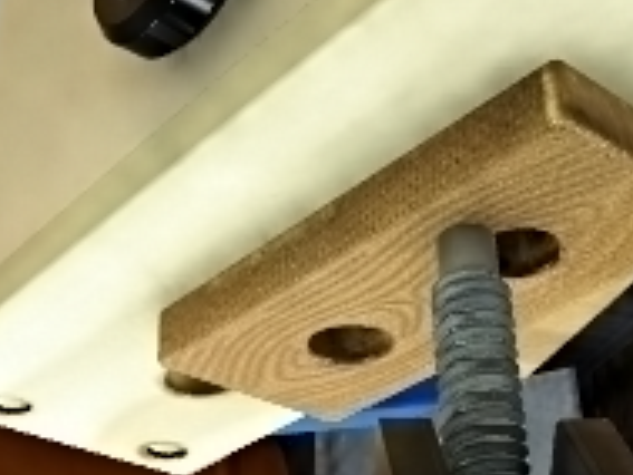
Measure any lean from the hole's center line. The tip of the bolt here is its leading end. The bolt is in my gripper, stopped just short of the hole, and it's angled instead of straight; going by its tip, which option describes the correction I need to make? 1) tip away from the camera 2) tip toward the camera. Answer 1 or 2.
2
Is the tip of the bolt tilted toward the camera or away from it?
away
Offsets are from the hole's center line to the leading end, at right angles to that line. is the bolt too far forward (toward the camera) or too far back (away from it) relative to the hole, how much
too far forward, 6.8 mm
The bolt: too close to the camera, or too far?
Too close
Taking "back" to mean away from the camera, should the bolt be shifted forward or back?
back
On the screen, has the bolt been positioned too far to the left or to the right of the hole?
It has been positioned too far to the left.
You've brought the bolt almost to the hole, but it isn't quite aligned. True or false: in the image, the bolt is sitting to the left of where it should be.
True
